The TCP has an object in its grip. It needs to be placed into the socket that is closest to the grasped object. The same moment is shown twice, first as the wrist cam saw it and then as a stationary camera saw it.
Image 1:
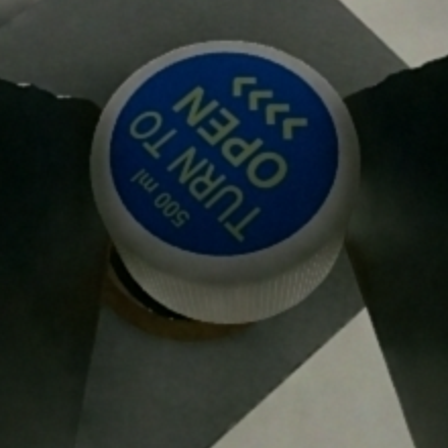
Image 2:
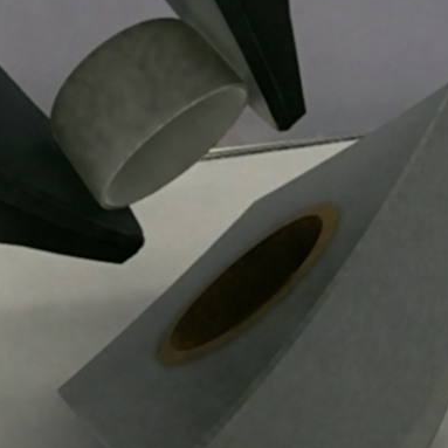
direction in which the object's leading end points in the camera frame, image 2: [0.60, 0.74, -0.31]
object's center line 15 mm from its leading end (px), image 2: (124, 84)
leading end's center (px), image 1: (227, 202)
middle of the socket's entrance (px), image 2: (244, 280)
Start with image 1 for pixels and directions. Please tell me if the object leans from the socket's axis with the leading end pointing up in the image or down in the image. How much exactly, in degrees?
down, 13°
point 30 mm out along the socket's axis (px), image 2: (127, 147)
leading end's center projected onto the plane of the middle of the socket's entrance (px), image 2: (275, 261)
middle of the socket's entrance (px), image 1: (191, 212)
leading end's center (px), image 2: (178, 150)
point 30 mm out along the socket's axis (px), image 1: (171, 171)
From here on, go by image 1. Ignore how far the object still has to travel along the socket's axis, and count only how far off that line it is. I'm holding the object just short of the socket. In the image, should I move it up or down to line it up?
up
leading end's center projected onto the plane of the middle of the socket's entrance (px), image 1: (231, 229)
